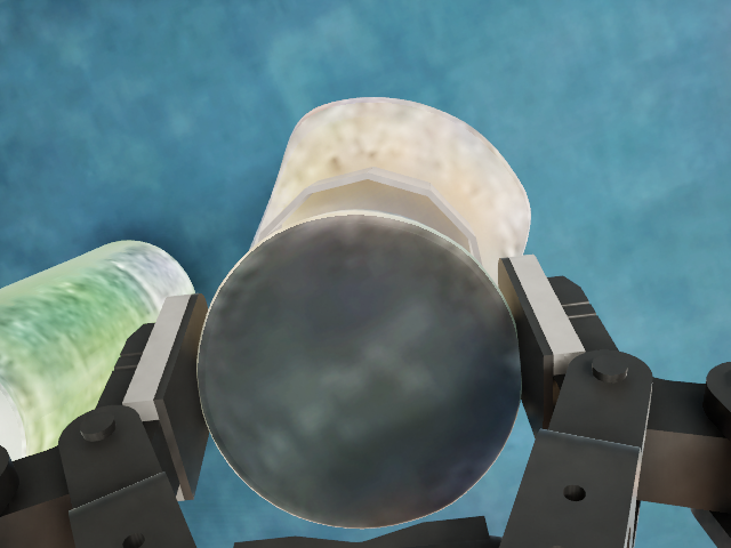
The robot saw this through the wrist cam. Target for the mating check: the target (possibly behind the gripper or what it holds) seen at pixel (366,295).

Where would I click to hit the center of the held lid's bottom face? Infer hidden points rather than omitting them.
[360, 347]

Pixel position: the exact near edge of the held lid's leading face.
[398, 213]

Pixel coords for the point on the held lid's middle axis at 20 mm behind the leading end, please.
[359, 369]

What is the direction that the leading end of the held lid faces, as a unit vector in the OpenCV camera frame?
[0.00, -0.11, 0.99]

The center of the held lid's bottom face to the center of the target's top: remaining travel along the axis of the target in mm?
Can't tell exactly when looking along the axis: about 0 to 14 mm. A look from the side would settle it.

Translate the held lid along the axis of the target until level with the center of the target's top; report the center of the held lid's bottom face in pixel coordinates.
[362, 338]

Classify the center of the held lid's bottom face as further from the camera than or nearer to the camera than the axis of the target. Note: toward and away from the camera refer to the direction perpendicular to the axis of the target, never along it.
further

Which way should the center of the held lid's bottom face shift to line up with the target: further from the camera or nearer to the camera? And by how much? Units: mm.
nearer, 10 mm

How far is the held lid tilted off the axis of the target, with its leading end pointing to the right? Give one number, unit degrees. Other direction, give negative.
-3

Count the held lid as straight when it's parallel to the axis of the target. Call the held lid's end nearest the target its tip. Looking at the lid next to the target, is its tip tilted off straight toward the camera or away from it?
Its tip is tilted off away from the camera.

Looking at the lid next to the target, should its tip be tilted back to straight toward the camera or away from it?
Its tip should be tilted back toward the camera.
